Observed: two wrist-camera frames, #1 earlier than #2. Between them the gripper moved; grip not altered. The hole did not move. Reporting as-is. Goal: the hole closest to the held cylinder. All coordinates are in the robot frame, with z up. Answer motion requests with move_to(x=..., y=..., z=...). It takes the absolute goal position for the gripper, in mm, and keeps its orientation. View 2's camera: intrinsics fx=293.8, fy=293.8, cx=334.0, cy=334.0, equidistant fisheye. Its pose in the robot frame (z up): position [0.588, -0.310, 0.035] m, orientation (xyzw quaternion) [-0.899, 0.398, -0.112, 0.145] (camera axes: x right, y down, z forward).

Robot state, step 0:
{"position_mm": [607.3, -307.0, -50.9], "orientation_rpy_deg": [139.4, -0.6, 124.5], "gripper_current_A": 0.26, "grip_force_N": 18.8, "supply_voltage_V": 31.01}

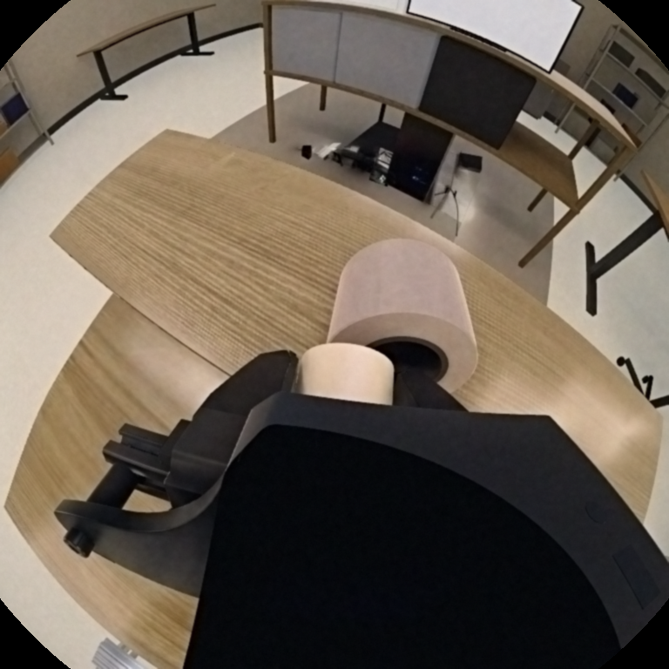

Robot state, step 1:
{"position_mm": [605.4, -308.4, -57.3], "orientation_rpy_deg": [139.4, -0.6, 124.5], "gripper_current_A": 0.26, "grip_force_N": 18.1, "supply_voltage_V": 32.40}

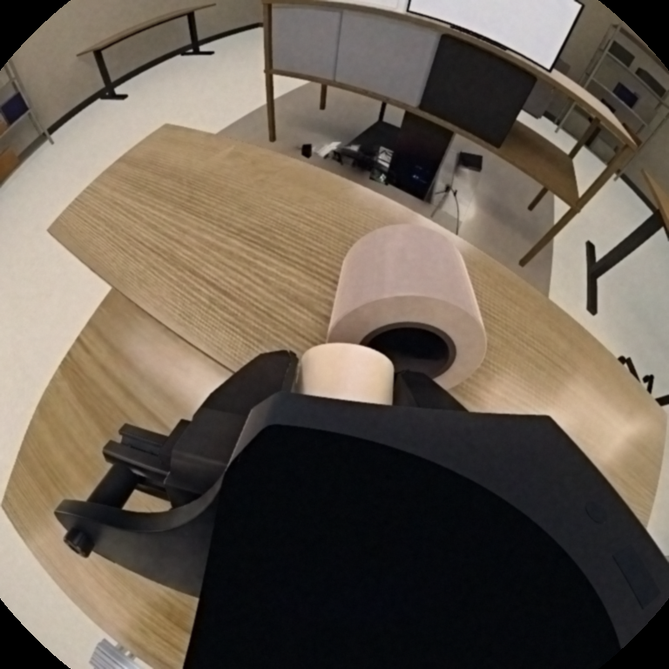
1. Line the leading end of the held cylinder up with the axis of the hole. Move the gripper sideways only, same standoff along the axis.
move_to(x=615.2, y=-326.2, z=-59.3)
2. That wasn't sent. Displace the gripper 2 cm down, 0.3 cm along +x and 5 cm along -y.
move_to(x=608.4, y=-358.4, z=-77.3)
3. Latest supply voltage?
32.40 V
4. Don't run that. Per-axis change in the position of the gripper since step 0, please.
[-1.9, -1.4, -6.4]
